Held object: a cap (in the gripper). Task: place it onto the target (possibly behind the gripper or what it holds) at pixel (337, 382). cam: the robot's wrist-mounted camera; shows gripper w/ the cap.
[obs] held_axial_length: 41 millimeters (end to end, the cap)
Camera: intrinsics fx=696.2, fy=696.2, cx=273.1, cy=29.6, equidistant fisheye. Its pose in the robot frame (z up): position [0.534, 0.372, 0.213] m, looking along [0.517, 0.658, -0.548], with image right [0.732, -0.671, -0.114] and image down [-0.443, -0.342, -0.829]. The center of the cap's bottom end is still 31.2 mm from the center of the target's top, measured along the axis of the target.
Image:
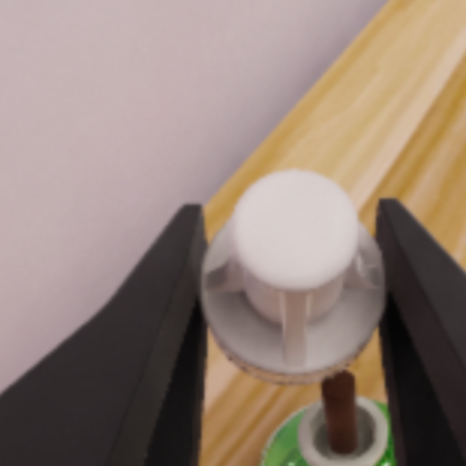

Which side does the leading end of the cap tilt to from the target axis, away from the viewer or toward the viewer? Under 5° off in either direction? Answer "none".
away
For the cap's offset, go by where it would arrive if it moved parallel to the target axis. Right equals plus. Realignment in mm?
6.1 mm
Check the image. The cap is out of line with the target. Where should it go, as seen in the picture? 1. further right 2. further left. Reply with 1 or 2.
1
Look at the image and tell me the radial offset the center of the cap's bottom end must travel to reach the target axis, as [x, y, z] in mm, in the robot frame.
[4.3, -4.4, 0.0]
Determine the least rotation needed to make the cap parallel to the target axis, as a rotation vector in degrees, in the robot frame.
[-20, 11, 0]
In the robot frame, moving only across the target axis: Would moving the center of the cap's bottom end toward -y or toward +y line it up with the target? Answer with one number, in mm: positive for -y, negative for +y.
4.4
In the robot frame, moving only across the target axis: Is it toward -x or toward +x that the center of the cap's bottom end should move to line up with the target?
+x
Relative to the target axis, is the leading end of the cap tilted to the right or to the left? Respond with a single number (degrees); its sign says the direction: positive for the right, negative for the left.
-3
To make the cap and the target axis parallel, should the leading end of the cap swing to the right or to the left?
right
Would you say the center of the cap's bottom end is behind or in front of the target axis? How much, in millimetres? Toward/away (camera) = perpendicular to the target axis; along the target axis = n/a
0.8 mm behind
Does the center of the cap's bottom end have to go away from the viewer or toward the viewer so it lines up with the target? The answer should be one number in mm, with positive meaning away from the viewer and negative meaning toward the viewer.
-0.8
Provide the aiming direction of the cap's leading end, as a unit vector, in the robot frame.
[0.19, 0.34, -0.92]
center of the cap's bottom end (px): [292, 300]
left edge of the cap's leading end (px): [205, 309]
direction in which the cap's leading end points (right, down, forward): [0.02, 0.56, 0.83]
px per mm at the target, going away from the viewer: 4.2
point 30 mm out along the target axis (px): [329, 303]
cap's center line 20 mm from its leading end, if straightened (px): [279, 225]
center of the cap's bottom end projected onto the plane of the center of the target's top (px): [306, 383]
